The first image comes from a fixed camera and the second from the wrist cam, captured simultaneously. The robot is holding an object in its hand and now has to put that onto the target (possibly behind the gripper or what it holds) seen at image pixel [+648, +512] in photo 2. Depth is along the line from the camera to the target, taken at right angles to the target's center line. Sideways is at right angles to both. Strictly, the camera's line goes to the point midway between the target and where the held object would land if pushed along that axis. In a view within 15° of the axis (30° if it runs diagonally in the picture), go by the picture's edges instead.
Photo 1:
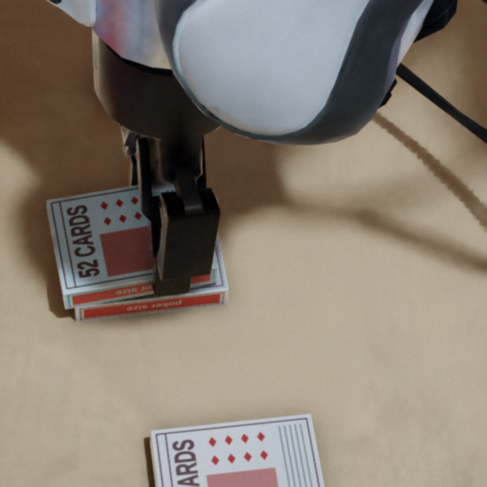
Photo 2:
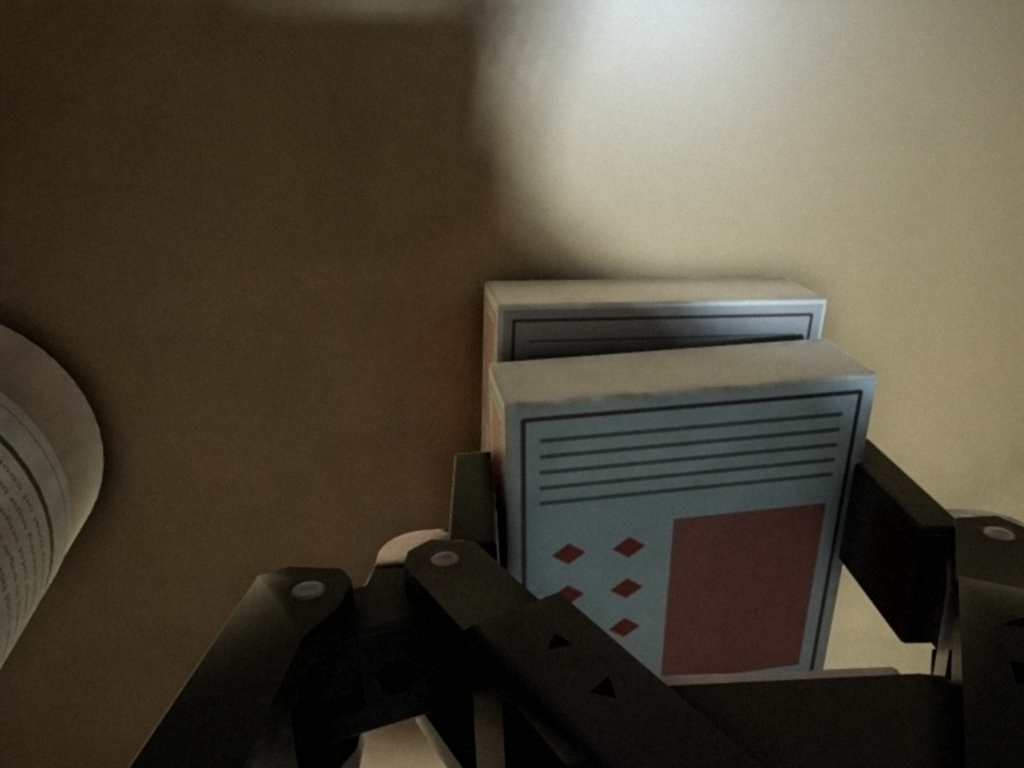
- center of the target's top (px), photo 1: (144, 250)
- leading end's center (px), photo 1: (132, 249)
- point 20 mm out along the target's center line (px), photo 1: (145, 232)
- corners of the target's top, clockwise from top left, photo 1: (62, 212), (211, 196), (229, 289), (74, 307)
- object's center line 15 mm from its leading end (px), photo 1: (131, 235)
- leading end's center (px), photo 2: (648, 551)
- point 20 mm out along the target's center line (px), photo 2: (683, 566)
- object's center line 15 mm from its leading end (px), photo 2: (673, 597)
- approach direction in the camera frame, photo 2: [-0.17, -0.36, 0.92]
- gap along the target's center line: 3.0 mm
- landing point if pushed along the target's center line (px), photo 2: (644, 543)
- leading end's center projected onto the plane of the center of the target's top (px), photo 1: (132, 251)
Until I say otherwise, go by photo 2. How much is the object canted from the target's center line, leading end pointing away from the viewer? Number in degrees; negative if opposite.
-2
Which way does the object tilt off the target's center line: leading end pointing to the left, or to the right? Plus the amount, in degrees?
right, 1 deg
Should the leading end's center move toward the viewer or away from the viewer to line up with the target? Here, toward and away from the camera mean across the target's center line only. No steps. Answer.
toward
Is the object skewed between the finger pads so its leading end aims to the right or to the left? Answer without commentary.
left
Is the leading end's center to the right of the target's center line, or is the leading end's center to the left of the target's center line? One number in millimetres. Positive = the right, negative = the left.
-4.1
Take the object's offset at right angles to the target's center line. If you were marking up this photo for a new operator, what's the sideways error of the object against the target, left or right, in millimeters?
Left, 4.1 mm
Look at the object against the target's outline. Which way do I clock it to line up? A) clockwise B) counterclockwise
A
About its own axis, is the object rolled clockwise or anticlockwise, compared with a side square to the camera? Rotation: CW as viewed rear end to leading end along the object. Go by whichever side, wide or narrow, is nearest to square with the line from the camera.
clockwise
